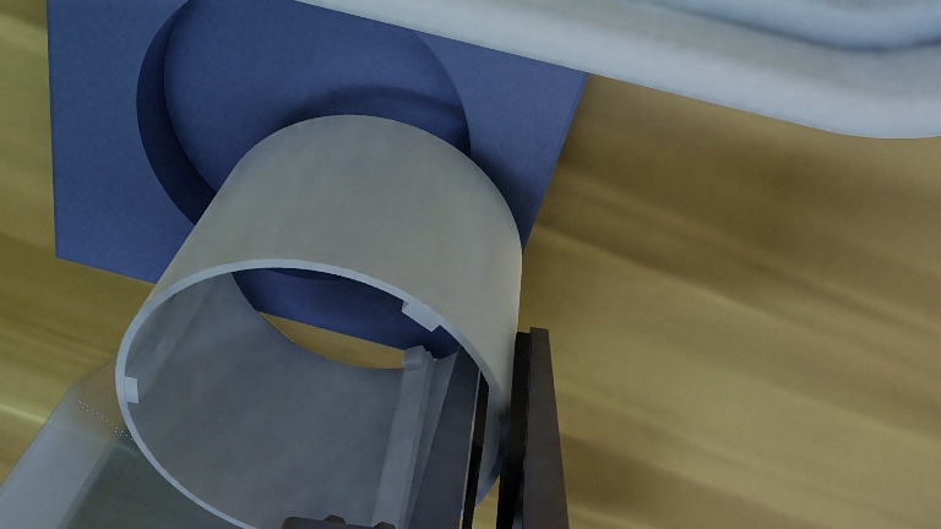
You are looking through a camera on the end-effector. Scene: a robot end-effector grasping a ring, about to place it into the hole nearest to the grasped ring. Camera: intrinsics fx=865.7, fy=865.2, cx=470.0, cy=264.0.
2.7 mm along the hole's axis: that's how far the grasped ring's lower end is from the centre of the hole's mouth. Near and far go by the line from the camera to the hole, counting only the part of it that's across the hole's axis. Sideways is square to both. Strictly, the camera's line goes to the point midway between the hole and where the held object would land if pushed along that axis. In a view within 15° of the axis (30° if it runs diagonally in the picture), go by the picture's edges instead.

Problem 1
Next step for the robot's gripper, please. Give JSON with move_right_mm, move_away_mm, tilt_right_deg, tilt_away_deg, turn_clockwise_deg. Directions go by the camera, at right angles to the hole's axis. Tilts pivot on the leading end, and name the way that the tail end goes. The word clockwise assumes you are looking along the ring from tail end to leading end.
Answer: {"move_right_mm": -26.7, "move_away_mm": -22.2, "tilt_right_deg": 0, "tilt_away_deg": 1, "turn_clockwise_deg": 0}

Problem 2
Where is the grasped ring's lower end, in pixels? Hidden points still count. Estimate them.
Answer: (367, 257)

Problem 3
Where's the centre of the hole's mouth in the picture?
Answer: (302, 144)

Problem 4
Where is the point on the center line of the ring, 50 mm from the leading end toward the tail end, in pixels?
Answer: (324, 383)

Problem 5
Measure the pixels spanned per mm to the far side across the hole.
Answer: 3.4

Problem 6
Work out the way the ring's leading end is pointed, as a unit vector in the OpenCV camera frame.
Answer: [0.09, -0.56, 0.82]

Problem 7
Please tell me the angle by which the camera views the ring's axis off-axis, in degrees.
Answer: 36 degrees

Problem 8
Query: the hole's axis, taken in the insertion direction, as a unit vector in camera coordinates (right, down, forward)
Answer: [0.11, -0.58, 0.81]

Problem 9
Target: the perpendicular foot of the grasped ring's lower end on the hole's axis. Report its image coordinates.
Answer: (300, 149)

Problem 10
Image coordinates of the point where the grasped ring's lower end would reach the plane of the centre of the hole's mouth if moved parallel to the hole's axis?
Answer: (369, 251)

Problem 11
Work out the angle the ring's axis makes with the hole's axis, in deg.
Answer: 1 degree
